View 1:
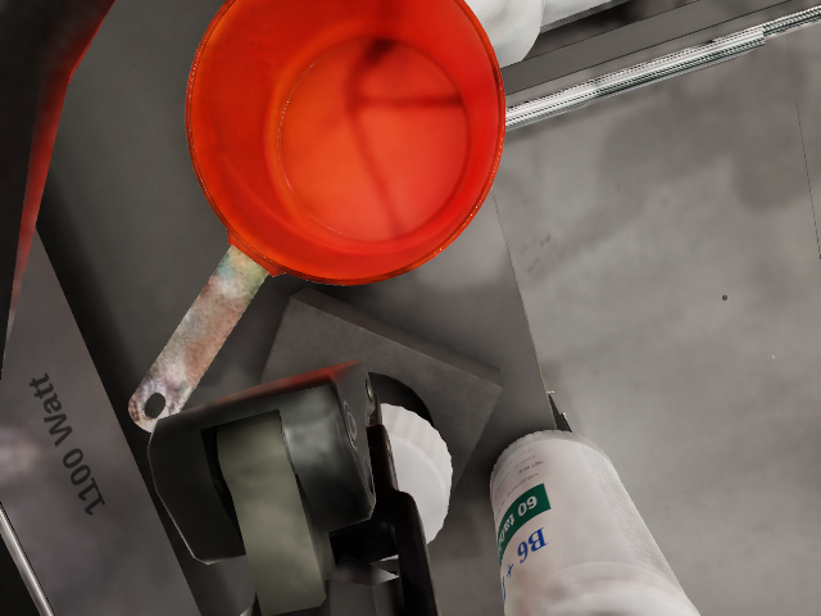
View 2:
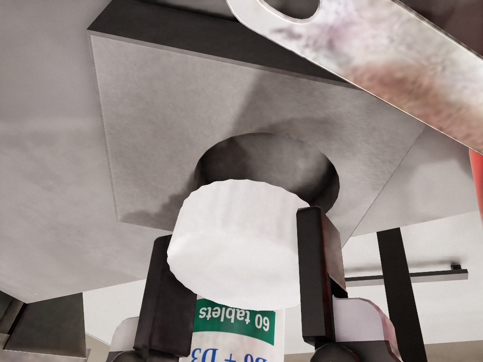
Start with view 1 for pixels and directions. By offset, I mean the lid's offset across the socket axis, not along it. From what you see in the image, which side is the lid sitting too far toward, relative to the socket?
The right
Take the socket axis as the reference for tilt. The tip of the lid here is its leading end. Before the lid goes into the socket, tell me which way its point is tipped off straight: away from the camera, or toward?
Toward
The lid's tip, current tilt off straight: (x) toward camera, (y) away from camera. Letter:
x
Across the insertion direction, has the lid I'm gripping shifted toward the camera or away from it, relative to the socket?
It has shifted away from the camera.
